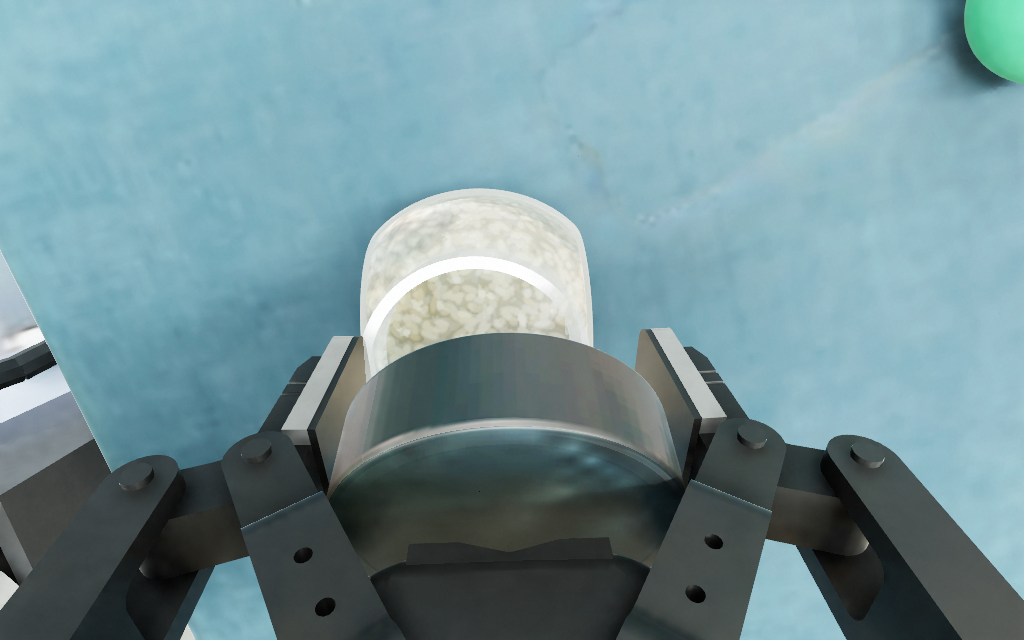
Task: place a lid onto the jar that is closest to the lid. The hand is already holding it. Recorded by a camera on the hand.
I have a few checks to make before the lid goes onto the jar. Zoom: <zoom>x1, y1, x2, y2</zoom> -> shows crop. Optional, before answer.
<zoom>150, 70, 720, 640</zoom>
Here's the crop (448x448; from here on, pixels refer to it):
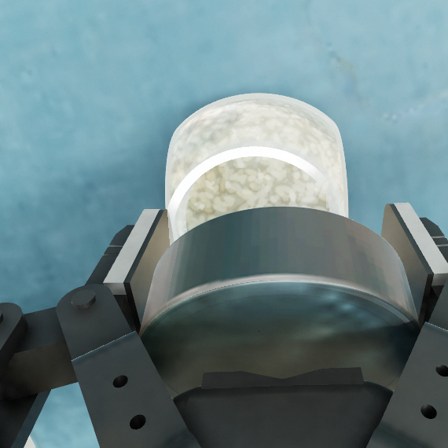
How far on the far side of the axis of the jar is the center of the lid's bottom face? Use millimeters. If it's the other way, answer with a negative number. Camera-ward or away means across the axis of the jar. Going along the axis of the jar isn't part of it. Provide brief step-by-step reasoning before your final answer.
Leading end at (280, 295), jar at (256, 238)
Gap along the axis ≈ 29.4 mm
Pushed straight on, it lands at (278, 255)
Its miss has a component of 16.3 px away from the camera
Scale that way ≈ 2.87 px/mm
Offset = 16.3 / 2.87 = 5.7 mm
Answer: 5.7
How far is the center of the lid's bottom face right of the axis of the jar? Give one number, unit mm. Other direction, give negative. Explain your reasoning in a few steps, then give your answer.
Leading end at (280, 295), jar at (256, 238)
Gap along the axis ≈ 29.4 mm
Pushed straight on, it lands at (278, 255)
Its miss has a component of 22.5 px right
Scale that way ≈ 3.03 px/mm
Offset = 22.5 / 3.03 = 7.4 mm
Answer: 7.4
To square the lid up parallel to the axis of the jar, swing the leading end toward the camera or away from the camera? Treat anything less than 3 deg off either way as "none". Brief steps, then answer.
If it were straight, the lid would be seen about 26° from end-on
It's seen about 55° from end-on
Its back end leans 55 - 26 = 29° away from the camera, so its leading end points toward the camera
Answer: away
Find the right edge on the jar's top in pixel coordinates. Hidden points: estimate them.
(348, 240)
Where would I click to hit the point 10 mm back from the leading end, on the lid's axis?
(280, 329)
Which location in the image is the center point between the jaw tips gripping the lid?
(277, 225)
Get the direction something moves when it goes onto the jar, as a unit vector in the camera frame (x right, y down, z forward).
[-0.03, -0.23, 0.97]
